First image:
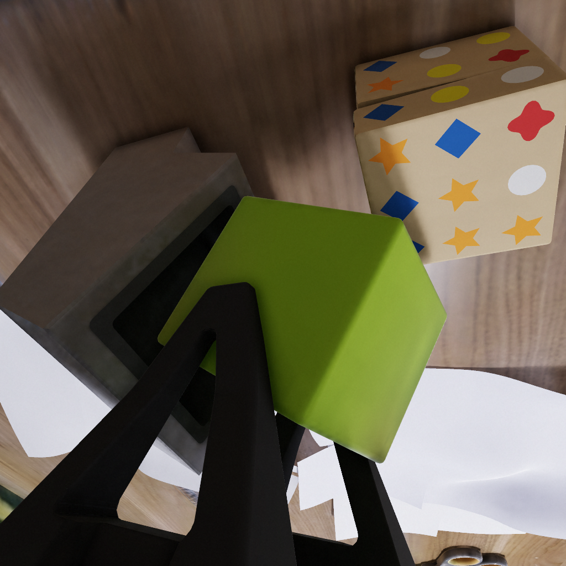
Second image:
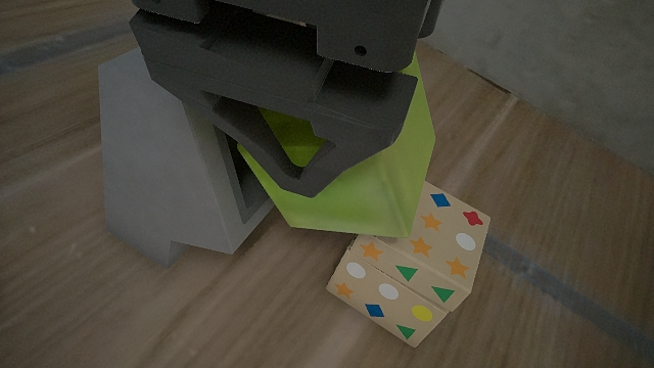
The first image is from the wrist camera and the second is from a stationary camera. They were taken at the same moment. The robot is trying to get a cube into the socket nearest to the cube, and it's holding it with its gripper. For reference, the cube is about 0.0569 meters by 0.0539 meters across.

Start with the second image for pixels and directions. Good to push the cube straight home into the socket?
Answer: Not yet. Tilt the cube's tail end 4.7 degrees toward the bottom of the picture, pivoting on its leading end. Twist it 17.6 degrees clockwise, as seen from its tail end. Shift the cube 9 mm toward the top of the picture and 5 mm nearer to the camera. Then push it straight in.
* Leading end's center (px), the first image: (249, 302)
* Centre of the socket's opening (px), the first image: (216, 319)
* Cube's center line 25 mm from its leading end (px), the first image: (303, 323)
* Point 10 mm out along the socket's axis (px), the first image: (236, 325)
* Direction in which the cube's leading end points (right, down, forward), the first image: [-0.74, -0.23, 0.63]
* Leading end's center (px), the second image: (288, 141)
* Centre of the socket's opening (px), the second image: (268, 119)
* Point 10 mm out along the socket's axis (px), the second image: (288, 121)
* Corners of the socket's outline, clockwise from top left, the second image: (211, 85), (289, 34), (309, 143), (247, 210)
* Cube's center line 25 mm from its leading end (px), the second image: (339, 142)
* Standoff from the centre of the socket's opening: 8 mm
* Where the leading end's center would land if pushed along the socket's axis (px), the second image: (273, 140)
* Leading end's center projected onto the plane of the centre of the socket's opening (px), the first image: (233, 298)
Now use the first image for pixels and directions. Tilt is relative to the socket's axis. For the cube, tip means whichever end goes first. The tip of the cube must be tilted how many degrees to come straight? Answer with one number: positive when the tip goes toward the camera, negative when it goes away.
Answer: +3.2°
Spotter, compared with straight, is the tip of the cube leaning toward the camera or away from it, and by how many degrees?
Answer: Away from the camera, 3.2°
